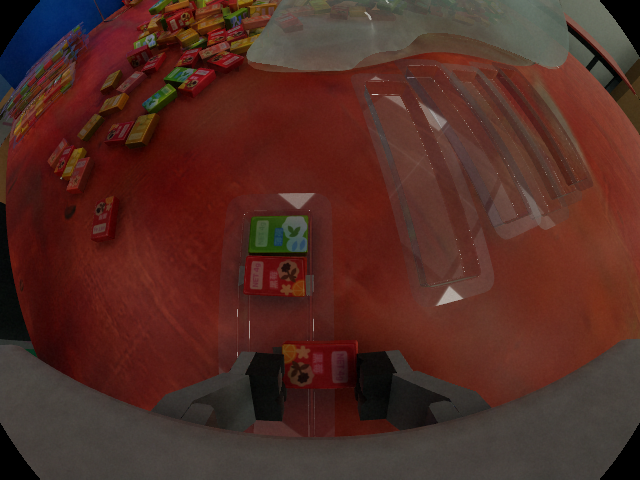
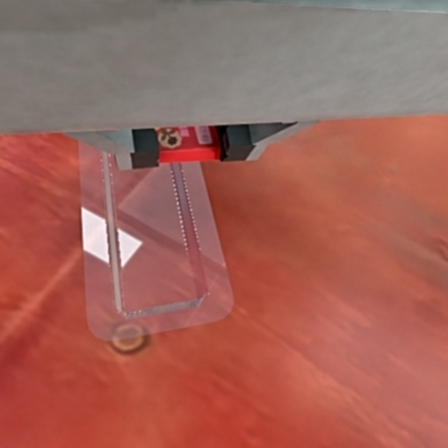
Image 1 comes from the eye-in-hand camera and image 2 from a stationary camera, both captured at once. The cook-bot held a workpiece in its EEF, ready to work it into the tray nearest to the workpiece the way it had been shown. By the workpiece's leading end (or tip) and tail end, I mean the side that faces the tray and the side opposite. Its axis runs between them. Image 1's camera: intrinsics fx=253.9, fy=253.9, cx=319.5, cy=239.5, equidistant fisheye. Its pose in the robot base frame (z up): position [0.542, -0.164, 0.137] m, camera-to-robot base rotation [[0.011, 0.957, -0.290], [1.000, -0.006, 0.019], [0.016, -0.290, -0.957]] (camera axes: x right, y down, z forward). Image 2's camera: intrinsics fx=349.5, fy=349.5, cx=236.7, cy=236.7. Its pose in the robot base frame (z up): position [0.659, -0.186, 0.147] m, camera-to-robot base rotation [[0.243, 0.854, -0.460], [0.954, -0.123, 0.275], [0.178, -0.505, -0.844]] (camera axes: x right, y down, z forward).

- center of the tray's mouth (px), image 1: (274,361)
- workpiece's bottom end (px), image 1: (321,362)
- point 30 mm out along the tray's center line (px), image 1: (256,381)
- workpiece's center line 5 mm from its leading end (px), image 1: (322,366)
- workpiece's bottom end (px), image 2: (186,144)
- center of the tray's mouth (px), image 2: (141,158)
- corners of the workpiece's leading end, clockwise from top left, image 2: (149,128), (214,126), (222,160), (155,165)
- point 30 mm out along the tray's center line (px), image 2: (136,93)
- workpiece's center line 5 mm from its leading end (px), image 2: (187,136)
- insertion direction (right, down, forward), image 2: [-0.18, 0.51, 0.84]
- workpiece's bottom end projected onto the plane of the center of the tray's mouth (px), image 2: (185,154)
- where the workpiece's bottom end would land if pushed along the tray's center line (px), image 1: (321,359)
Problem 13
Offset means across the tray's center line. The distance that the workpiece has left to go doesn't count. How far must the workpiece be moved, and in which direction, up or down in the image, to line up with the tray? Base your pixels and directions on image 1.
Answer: 1 mm down
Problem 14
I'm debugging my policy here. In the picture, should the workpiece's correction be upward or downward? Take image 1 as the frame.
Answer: Downward
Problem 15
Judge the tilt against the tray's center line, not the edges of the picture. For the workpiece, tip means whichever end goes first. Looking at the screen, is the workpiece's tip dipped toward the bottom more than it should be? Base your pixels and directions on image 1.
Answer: No
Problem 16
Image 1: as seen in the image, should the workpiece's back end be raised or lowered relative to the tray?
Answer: it should be raised.
